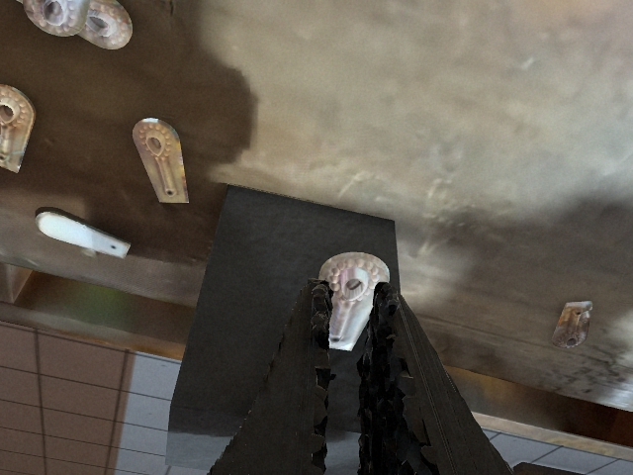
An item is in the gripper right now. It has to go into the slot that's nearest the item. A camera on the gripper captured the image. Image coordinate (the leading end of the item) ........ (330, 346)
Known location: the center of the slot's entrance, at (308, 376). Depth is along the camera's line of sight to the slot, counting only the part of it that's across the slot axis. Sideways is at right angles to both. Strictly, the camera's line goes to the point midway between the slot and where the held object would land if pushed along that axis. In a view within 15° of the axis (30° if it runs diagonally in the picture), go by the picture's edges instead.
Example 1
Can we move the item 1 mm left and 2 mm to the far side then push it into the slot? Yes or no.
No. That move goes the wrong way. Tilt the item's rear end 4° right, pivoting on its leading end. Shift the item 1 mm left and 2 mm to the near side. Then slide it straight in.

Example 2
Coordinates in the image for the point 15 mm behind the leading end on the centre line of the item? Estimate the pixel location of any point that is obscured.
(345, 302)

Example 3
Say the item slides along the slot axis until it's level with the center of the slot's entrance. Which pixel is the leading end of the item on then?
(317, 371)
